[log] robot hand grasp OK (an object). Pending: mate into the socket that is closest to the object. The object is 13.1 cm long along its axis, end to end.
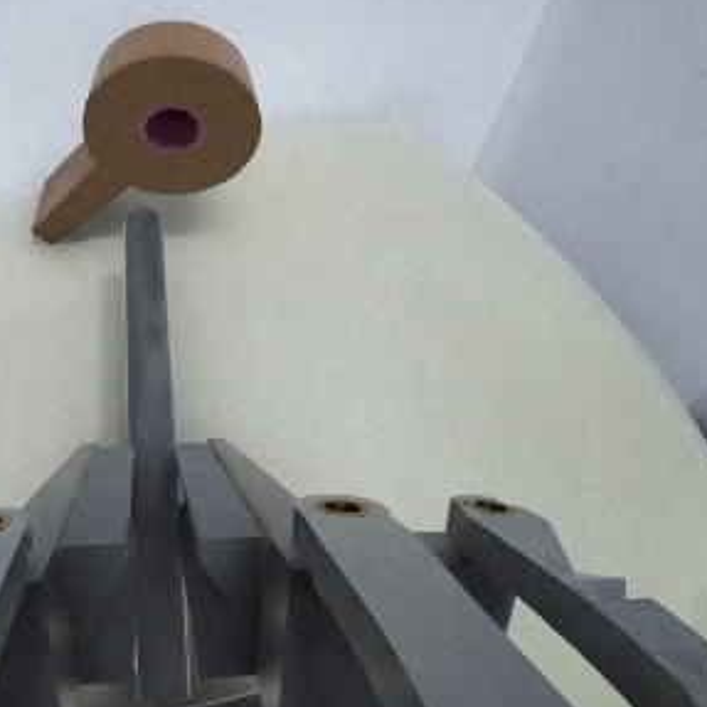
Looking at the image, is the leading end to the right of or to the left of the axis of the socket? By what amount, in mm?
7.2 mm left

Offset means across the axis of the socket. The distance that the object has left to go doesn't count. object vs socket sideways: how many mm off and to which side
7.2 mm, left

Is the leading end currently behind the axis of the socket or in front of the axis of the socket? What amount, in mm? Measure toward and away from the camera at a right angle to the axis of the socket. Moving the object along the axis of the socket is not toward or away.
20.0 mm behind

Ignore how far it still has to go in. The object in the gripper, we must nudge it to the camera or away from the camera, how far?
To the camera, 20.0 mm.

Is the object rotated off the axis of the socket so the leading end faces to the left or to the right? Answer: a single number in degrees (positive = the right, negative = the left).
-4

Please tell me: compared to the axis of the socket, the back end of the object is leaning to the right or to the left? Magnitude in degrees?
4° right

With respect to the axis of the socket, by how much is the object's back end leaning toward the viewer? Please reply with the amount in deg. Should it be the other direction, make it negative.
-6

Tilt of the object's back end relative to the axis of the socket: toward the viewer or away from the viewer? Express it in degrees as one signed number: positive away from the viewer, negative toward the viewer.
+6
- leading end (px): [142, 217]
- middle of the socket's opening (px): [172, 129]
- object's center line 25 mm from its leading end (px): [145, 280]
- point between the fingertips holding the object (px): [154, 488]
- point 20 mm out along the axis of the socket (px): [171, 163]
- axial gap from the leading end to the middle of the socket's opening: 19.8 mm
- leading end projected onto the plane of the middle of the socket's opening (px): [145, 181]
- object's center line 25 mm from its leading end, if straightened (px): [139, 273]
